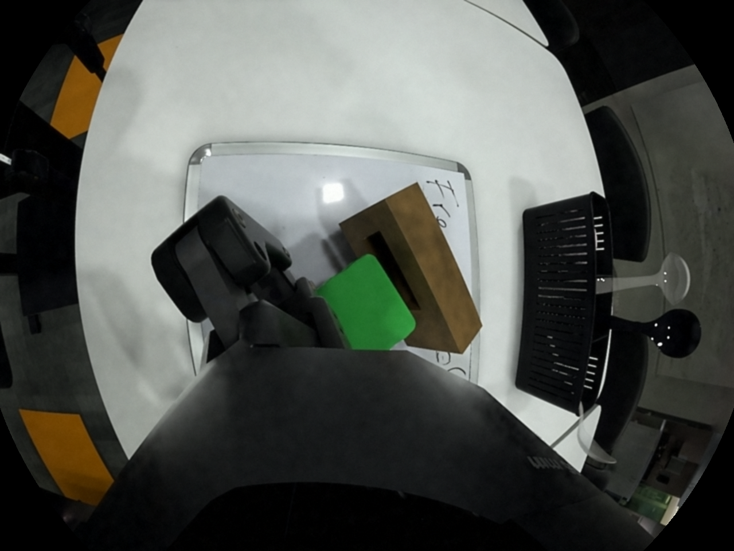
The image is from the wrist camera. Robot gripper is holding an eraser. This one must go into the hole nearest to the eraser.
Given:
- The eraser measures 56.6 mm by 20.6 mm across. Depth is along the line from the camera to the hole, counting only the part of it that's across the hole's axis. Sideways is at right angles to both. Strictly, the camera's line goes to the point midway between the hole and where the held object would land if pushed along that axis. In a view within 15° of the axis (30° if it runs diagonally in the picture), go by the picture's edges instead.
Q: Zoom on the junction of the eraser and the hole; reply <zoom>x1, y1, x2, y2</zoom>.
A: <zoom>320, 210, 470, 360</zoom>
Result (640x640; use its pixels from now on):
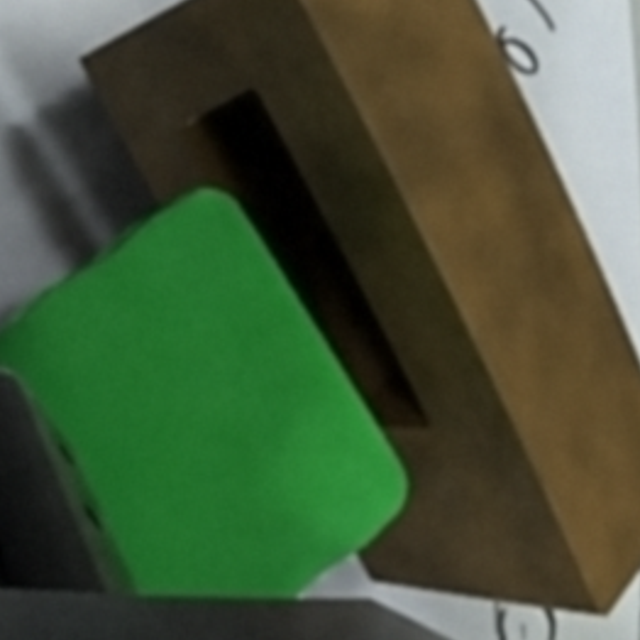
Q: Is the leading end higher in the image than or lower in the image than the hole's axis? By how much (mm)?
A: Lower, 7.2 mm
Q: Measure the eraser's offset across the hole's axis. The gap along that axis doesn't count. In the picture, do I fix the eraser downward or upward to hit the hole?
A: Fix it upward in the picture.
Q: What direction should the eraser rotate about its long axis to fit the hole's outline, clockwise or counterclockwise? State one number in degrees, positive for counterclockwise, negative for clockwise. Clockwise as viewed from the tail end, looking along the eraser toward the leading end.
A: -4
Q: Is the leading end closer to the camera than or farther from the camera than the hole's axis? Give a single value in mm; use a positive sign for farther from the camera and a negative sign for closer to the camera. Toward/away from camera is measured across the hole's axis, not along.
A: -0.5
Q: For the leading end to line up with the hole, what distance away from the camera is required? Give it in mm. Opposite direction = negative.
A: +0.5
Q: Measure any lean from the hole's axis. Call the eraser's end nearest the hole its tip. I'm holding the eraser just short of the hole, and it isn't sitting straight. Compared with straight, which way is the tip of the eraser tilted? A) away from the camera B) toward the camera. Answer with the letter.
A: B
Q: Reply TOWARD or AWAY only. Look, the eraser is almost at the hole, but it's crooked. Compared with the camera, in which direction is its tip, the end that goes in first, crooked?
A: TOWARD
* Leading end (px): (300, 336)
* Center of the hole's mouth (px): (302, 272)
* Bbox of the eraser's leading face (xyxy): [188, 185, 417, 484]
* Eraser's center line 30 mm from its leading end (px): (137, 458)
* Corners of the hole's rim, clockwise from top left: (173, 121), (256, 89), (433, 428), (340, 427)
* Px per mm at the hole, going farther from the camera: 3.8
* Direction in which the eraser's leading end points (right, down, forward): [0.79, -0.56, 0.24]
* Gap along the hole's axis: 7.9 mm
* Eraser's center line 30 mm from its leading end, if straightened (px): (157, 458)
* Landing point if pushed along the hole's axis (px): (334, 308)
